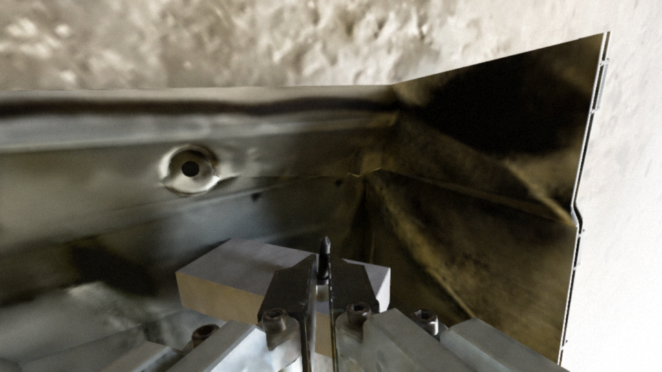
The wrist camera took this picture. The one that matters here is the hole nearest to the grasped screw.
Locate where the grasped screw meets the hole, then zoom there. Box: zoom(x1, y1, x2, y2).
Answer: zoom(250, 210, 370, 330)
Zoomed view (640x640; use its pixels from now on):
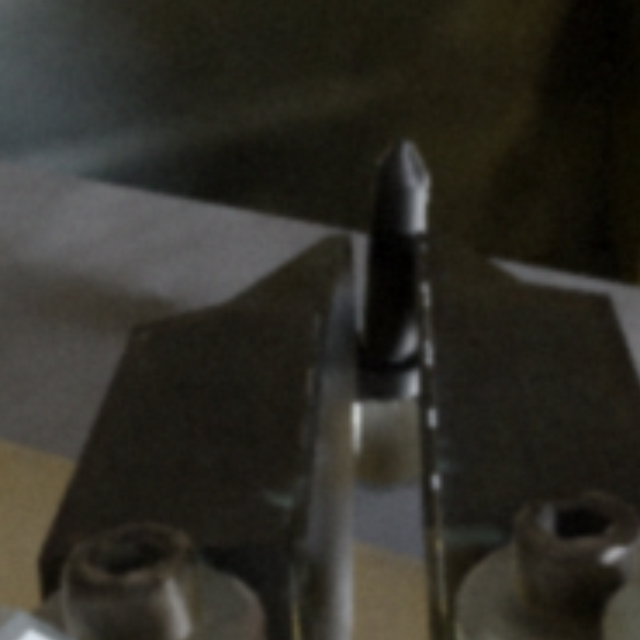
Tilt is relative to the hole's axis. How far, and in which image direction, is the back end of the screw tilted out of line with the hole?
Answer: 6° to the right
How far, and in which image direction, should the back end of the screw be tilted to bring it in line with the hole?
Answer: 6° to the left
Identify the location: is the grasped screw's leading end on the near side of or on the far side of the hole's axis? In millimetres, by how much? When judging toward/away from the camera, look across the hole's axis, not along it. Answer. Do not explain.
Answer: Far side, 6.7 mm
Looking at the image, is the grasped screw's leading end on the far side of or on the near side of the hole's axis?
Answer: Far side
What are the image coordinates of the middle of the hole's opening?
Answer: [389, 438]
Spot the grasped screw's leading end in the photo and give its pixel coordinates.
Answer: [385, 377]
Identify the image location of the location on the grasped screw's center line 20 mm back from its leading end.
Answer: [401, 162]
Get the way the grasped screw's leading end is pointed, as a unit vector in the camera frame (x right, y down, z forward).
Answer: [-0.07, 0.96, 0.28]
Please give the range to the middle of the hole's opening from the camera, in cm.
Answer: 13.3 cm
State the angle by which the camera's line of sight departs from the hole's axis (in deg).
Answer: 54°
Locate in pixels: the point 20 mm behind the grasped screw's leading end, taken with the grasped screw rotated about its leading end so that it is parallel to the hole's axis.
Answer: [377, 161]
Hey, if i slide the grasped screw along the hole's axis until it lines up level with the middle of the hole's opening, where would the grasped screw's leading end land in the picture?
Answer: [386, 389]
